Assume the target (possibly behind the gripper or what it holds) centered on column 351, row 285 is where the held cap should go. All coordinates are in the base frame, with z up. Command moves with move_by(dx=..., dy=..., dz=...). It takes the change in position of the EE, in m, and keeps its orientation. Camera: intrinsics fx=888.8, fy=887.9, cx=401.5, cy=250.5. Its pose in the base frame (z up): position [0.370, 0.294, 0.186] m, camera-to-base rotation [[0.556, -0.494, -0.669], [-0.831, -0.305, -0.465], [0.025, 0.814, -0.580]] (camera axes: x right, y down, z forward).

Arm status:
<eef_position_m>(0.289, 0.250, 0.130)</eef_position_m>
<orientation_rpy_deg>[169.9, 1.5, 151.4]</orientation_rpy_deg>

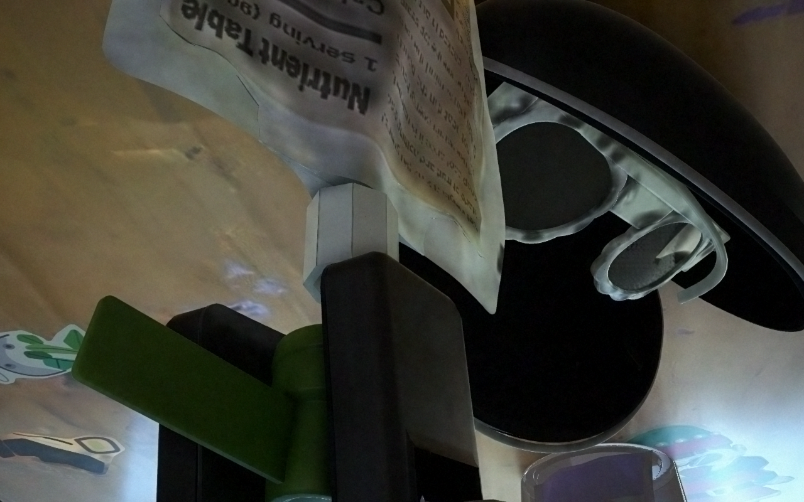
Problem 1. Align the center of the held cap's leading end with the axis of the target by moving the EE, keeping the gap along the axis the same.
move_by(dx=0.001, dy=0.000, dz=0.000)

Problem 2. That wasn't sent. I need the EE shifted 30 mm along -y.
move_by(dx=0.000, dy=-0.030, dz=0.000)
